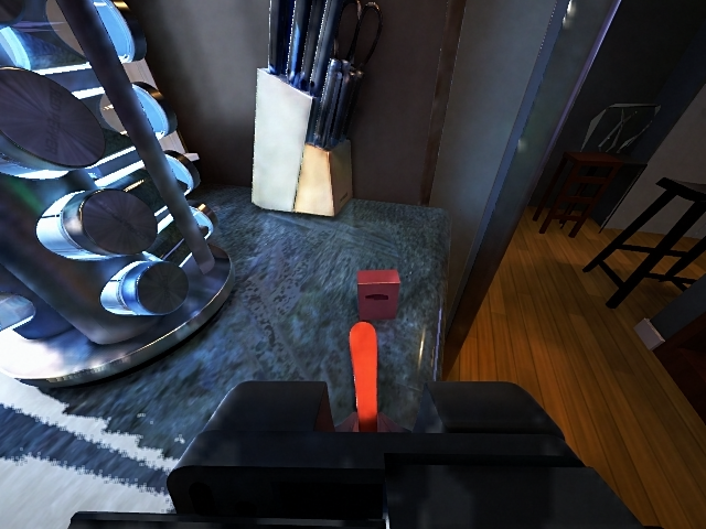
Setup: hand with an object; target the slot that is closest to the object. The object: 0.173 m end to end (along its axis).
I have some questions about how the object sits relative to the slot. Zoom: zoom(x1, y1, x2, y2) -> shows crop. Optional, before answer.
zoom(280, 260, 440, 420)
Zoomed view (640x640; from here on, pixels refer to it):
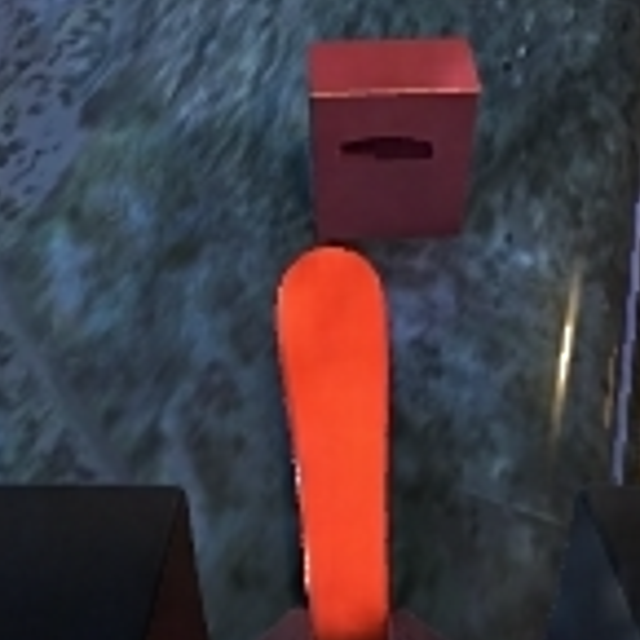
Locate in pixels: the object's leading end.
[329, 253]
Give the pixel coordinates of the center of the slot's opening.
[385, 149]
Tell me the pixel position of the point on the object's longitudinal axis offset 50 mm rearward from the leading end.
[345, 489]
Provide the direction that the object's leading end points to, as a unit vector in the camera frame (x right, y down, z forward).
[-0.02, -0.62, 0.79]
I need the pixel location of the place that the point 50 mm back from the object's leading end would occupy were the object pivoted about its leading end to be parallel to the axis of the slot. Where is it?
[344, 488]
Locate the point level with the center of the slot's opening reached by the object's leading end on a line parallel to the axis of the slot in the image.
[323, 163]
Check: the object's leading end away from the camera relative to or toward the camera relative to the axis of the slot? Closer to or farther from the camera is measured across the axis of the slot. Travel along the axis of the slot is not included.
away
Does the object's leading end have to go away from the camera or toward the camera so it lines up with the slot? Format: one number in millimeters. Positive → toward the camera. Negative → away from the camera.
+3.1
